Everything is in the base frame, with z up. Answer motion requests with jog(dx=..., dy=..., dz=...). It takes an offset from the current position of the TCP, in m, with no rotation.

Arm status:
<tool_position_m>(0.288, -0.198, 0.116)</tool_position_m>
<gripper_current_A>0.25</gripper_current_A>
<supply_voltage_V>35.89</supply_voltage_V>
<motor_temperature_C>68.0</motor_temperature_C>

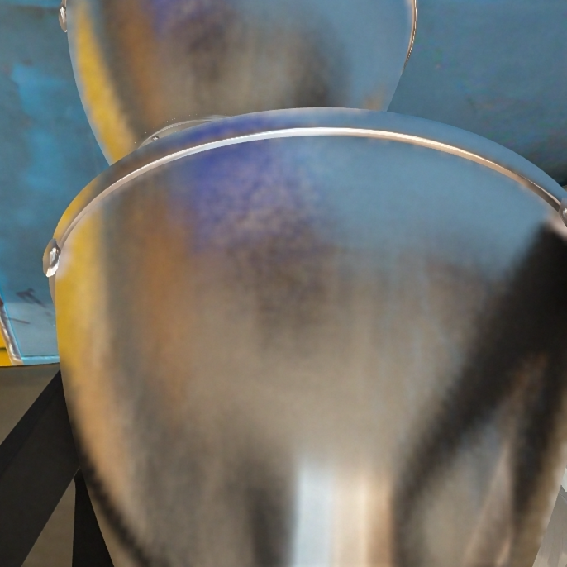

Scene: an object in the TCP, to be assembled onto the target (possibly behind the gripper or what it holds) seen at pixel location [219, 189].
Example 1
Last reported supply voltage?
35.89 V
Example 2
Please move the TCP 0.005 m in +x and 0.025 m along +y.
jog(dx=0.005, dy=0.025, dz=0.000)
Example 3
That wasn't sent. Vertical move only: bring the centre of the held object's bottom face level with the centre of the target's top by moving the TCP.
jog(dx=0.000, dy=0.000, dz=-0.027)
